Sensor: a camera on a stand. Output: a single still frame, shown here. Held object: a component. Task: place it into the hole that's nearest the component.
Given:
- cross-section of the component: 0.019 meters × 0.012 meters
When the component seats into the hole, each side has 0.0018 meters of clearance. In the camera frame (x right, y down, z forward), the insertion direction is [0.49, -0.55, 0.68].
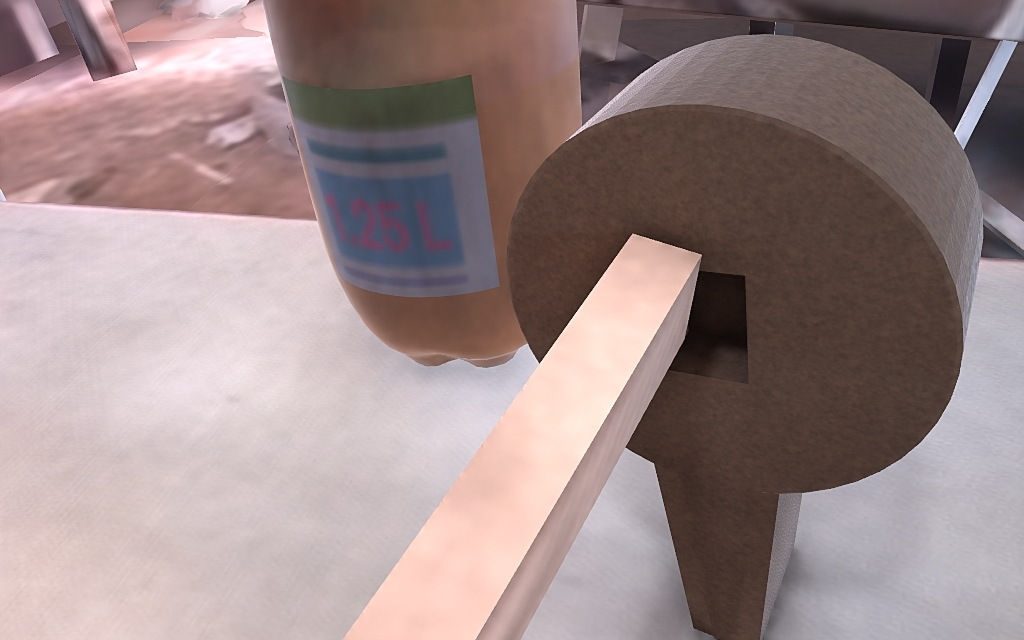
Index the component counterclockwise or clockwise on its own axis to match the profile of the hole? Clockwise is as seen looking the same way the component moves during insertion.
Counterclockwise
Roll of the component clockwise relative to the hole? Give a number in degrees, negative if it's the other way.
14
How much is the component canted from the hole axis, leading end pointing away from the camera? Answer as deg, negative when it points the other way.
-3
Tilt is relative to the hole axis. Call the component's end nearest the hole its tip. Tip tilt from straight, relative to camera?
3° toward the camera.
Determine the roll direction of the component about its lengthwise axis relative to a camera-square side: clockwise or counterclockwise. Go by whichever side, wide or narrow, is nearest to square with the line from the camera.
Counterclockwise
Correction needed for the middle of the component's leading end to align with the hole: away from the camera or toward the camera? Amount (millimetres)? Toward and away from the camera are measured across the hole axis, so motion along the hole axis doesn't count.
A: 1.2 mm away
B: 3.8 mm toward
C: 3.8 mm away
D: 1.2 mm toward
C
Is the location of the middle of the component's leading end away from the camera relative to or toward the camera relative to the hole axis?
Toward
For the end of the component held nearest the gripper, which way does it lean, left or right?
right
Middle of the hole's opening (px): (702, 326)
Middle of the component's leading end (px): (659, 287)
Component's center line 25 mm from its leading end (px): (601, 381)
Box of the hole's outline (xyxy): [654, 265, 748, 384]
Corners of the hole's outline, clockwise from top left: (654, 265), (745, 275), (748, 384), (665, 369)
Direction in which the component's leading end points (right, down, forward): [0.48, -0.60, 0.65]
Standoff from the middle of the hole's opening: 1.9 mm
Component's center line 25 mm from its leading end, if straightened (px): (599, 374)
